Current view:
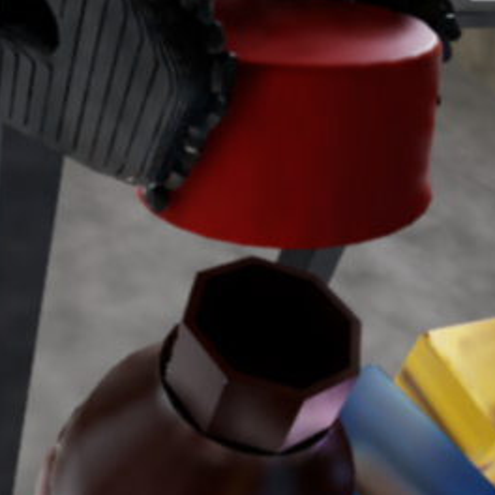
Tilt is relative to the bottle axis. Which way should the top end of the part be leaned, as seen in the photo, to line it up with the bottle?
Right
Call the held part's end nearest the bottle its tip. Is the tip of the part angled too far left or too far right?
Too far right
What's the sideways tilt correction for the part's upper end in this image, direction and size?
Right, 17°
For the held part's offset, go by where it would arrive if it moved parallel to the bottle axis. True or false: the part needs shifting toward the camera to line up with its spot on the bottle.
False
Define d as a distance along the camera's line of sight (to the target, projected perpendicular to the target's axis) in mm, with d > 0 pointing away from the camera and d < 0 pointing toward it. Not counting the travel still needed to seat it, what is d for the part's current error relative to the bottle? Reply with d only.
-5.1
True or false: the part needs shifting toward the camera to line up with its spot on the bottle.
False
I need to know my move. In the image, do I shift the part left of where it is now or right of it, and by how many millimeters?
Right of it, 5.7 mm
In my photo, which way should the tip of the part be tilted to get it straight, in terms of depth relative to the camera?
Away from the camera
